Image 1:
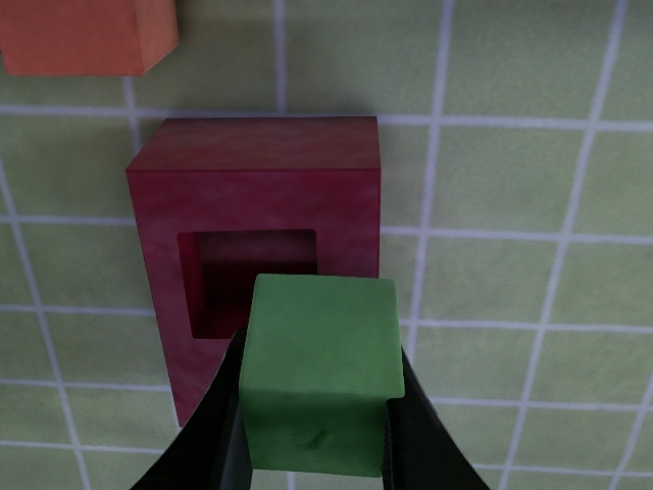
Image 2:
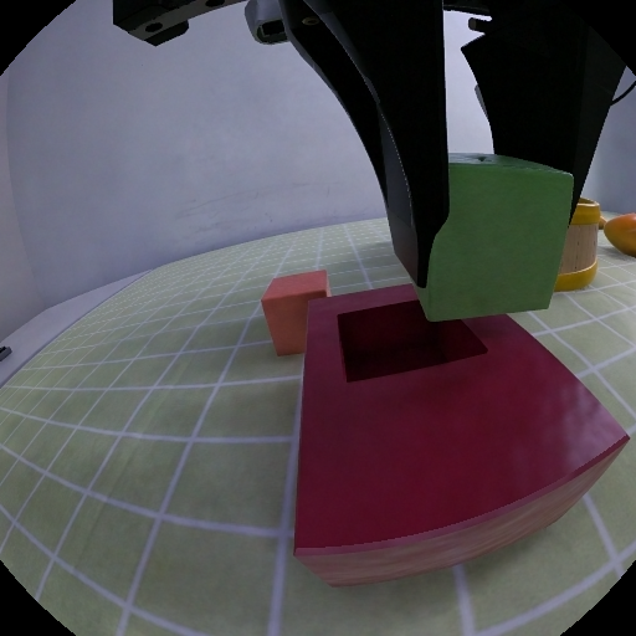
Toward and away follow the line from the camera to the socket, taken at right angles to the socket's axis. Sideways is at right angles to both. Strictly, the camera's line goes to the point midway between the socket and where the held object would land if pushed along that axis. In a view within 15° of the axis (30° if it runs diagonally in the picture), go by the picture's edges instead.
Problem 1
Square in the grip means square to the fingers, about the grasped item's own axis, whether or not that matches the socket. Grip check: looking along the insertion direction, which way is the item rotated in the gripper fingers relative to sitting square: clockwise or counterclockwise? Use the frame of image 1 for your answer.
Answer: Clockwise

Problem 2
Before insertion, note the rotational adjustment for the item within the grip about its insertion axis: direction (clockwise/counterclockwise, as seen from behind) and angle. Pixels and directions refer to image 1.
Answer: Counterclockwise, 7°

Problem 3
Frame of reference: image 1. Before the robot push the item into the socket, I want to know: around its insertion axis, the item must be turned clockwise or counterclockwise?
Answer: Counterclockwise

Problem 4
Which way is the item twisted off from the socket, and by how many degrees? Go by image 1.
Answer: Clockwise, 6°

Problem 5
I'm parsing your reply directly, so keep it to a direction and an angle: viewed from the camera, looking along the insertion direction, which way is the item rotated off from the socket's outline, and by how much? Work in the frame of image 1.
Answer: clockwise 6°

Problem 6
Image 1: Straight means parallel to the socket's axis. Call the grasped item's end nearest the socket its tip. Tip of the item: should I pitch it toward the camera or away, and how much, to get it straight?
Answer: Away, 8°

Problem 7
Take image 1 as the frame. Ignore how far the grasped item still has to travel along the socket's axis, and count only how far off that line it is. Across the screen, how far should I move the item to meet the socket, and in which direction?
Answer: 20.9 mm to the left

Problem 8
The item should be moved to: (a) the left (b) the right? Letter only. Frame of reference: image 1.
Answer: a

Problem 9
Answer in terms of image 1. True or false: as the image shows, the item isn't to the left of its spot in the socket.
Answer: True

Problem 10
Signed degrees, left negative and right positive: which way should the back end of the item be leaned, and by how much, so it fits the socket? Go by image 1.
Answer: -3°

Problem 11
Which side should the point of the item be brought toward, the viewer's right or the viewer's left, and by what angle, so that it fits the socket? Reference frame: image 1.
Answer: The viewer's right, 3°

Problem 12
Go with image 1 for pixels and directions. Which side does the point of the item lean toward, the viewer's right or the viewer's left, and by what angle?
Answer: The viewer's left, 3°
